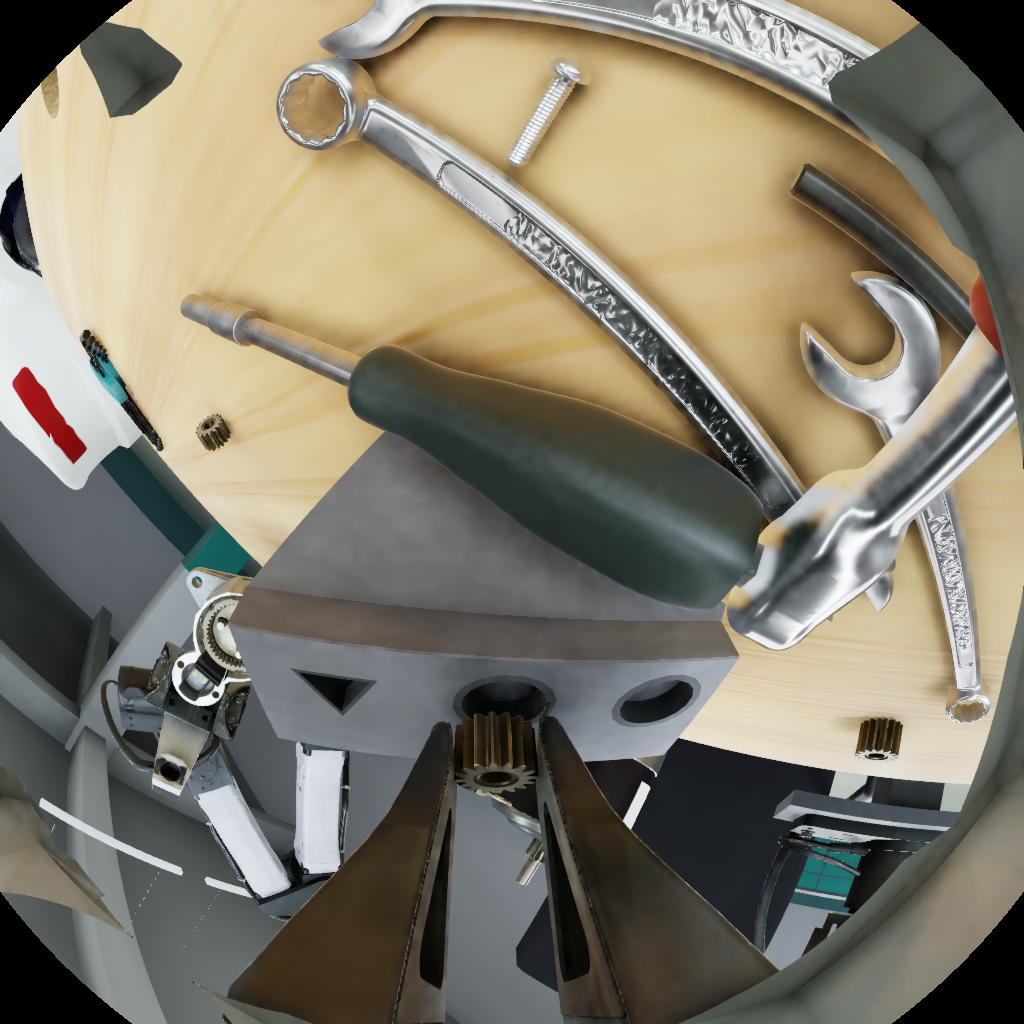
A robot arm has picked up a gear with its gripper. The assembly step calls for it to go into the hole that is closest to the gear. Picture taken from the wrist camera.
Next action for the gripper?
Shift the gear 3 mm to the right and 2 mm toward the viewer. Then guide it straight in.
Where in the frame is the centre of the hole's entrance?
[504, 705]
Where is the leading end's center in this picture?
[494, 730]
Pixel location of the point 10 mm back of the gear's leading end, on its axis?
[495, 768]
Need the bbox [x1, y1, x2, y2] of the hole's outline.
[461, 681, 546, 725]
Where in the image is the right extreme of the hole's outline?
[546, 702]
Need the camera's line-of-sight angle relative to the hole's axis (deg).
57.4 degrees
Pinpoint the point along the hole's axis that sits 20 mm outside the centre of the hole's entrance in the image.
[509, 780]
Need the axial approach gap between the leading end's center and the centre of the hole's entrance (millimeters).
6 mm
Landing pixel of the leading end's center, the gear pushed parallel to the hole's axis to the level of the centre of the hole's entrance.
[493, 709]
